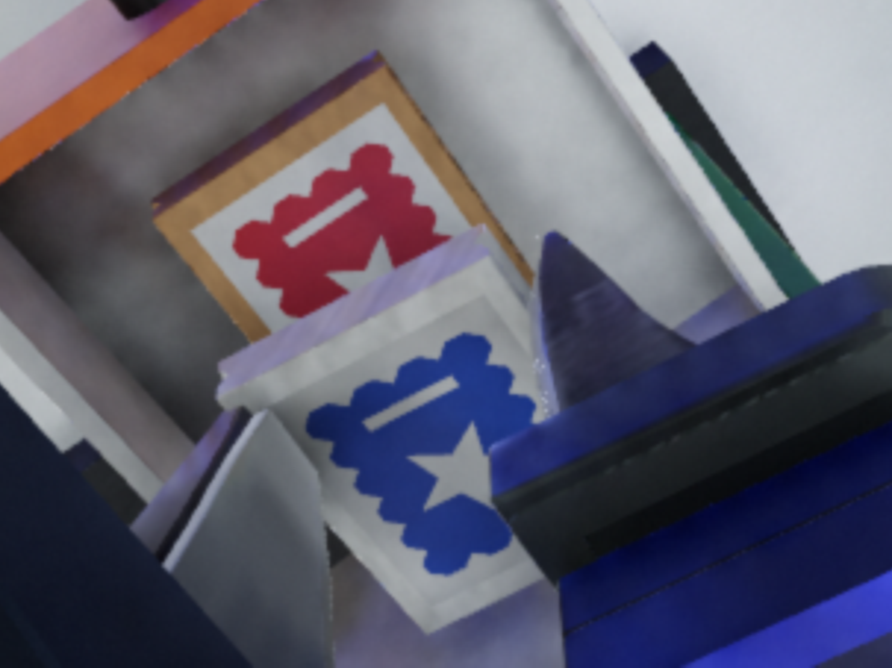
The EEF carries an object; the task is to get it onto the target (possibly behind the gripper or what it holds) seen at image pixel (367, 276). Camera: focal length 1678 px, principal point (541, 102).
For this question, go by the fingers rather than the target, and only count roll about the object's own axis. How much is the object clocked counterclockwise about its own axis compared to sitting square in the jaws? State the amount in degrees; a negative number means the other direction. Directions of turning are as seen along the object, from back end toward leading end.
-1
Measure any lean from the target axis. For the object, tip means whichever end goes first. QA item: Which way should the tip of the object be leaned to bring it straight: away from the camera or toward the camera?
The tip should be leaned 9° away from the camera.
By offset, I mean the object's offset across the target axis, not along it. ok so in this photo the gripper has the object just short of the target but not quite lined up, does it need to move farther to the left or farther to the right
farther to the left
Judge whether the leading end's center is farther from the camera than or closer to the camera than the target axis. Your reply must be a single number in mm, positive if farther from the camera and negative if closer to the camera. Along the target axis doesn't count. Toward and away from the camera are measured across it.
9
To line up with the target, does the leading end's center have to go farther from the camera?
No
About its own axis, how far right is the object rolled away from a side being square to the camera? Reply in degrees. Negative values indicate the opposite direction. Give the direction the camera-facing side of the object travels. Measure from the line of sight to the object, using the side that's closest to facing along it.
-25
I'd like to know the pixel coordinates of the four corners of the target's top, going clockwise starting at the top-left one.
(148, 218), (385, 64), (567, 330), (349, 472)
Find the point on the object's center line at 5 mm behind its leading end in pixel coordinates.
(455, 453)
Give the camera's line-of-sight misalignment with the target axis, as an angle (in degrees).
27
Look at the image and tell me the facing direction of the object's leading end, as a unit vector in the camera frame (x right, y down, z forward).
[-0.13, -0.50, 0.85]
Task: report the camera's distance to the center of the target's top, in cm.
19.8 cm
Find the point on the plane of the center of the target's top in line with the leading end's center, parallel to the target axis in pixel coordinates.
(416, 327)
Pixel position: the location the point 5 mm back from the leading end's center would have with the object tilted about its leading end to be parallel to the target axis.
(460, 445)
